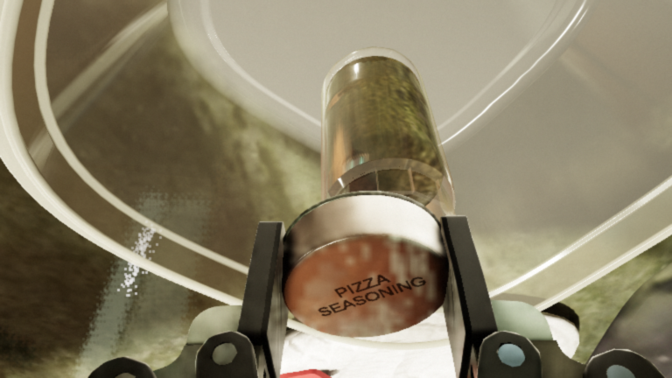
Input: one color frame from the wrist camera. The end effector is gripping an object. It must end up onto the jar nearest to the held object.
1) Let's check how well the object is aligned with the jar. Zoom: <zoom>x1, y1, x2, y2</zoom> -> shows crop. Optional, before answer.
<zoom>160, 50, 480, 370</zoom>
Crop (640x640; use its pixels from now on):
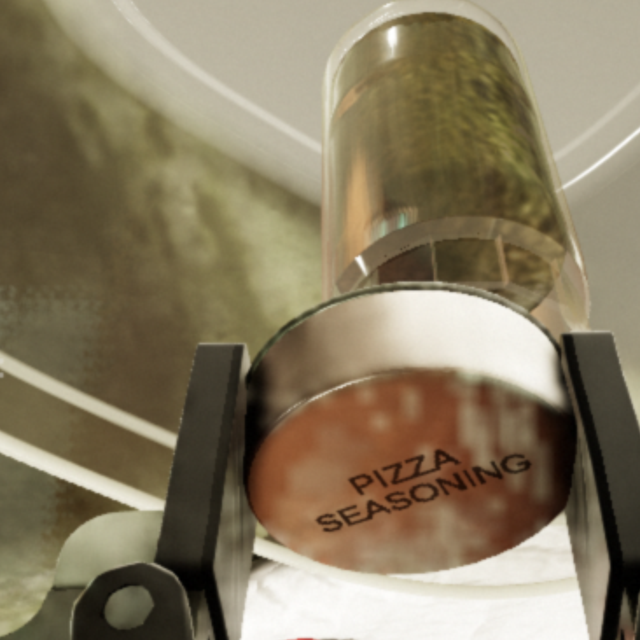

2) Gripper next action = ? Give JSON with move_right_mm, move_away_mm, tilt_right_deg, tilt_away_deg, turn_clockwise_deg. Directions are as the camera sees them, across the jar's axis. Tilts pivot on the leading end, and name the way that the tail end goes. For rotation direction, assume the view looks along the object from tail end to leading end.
{"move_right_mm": 8.8, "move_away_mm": 4.6, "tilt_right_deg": -1, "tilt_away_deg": -1, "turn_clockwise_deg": 0}
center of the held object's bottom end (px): [404, 398]
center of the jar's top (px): [465, 378]
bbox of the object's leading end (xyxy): [241, 277, 567, 496]
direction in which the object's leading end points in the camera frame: [-0.04, -0.67, 0.74]
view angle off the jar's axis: 47.2°
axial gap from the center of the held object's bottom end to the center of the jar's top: 6.7 mm
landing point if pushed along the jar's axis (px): [402, 363]
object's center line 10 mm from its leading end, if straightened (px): [409, 455]
